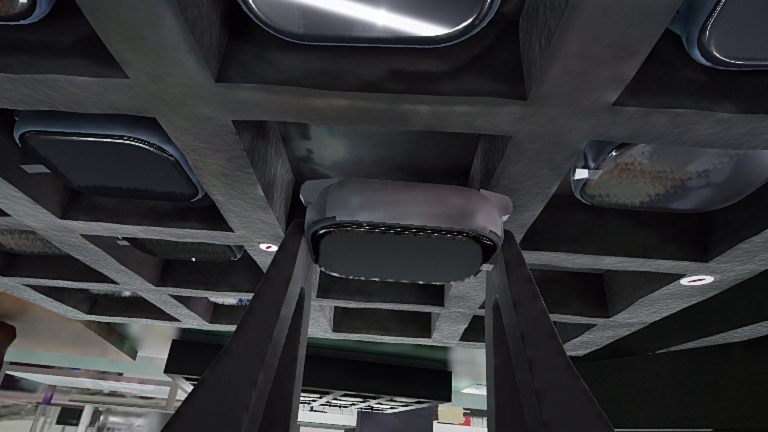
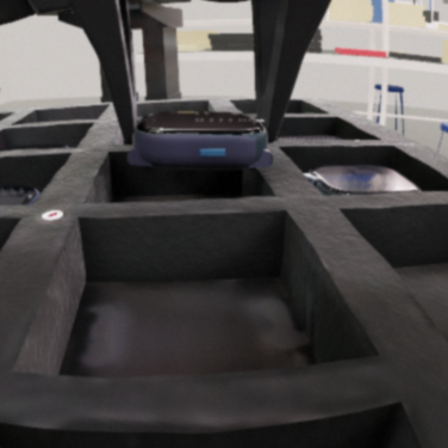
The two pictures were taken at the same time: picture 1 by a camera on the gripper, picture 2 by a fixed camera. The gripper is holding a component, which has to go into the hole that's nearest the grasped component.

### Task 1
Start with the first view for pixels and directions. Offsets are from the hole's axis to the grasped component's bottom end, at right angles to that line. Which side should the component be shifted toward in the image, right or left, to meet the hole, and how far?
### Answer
Left, 8 mm
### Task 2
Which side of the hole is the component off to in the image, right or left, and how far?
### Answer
Right, 8 mm
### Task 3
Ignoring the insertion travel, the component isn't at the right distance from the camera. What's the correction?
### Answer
Move it farther from the camera.
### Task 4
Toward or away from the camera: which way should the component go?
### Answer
Away from the camera
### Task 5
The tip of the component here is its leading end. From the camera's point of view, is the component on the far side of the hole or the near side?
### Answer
The near side
